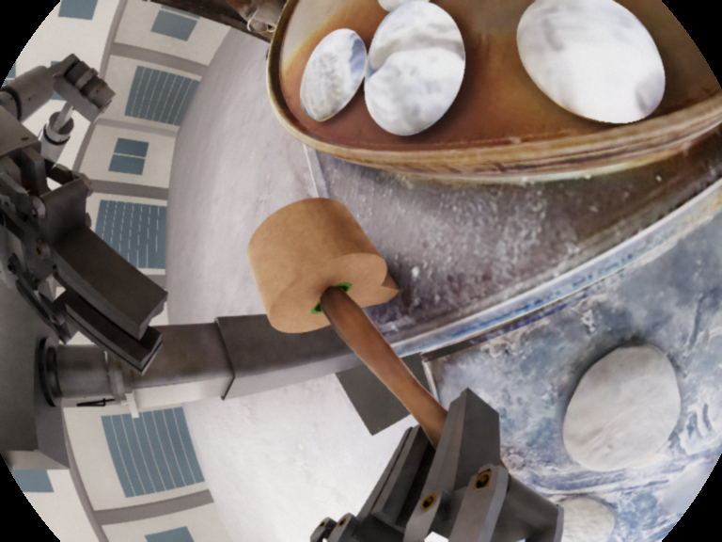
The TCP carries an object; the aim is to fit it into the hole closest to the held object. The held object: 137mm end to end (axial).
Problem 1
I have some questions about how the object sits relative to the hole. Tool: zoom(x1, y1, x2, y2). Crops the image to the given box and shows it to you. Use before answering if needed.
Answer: zoom(240, 220, 430, 410)
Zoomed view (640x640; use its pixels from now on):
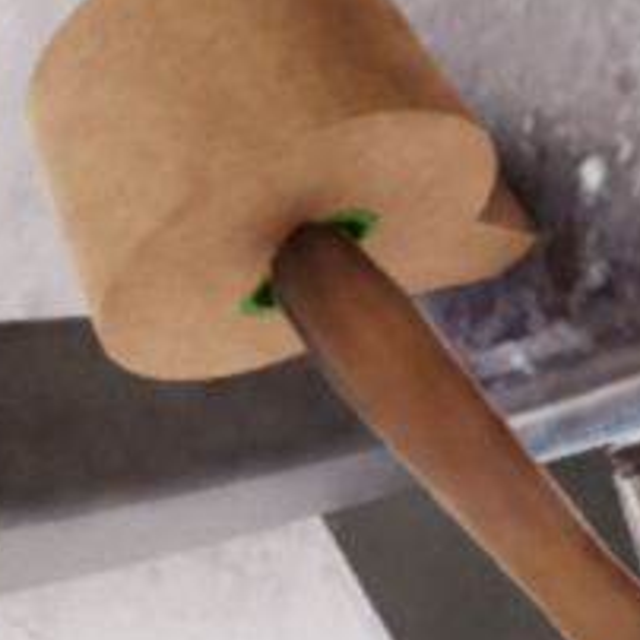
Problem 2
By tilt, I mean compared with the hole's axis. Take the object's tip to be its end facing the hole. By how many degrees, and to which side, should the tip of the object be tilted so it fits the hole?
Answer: 10° to the right
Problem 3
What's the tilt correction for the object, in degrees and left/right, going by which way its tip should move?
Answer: 10° right
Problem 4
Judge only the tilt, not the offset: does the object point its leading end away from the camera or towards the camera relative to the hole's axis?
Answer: towards
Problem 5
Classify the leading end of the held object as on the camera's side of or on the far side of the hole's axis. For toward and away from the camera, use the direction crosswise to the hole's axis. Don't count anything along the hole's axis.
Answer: camera's side
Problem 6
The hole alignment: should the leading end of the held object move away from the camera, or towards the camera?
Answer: away
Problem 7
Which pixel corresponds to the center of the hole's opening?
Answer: (308, 265)
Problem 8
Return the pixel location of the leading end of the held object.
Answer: (287, 239)
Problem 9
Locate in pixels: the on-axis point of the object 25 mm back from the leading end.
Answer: (382, 354)
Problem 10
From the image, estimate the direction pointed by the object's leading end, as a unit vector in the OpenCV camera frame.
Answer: [-0.63, -0.68, 0.38]
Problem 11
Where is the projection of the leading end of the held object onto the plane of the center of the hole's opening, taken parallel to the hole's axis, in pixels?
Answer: (284, 234)
